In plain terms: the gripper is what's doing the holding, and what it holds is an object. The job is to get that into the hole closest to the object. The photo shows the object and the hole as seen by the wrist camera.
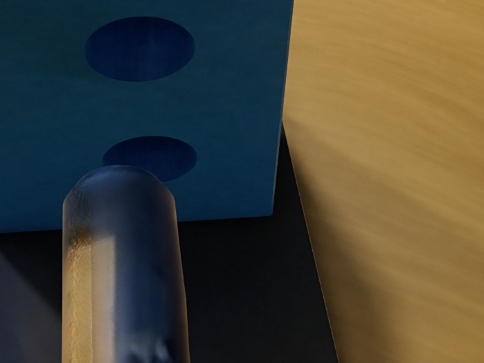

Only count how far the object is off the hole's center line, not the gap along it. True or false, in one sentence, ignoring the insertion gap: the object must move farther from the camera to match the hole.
False, it must not move farther from the camera.
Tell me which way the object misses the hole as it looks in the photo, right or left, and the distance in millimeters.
Left, 5 millimeters
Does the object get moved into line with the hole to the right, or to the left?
right
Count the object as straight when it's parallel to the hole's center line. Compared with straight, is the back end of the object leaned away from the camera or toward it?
Toward the camera
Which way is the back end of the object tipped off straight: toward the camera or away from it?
The back end is tipped toward the camera.
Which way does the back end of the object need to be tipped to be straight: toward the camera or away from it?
The back end needs to be tipped away from the camera.
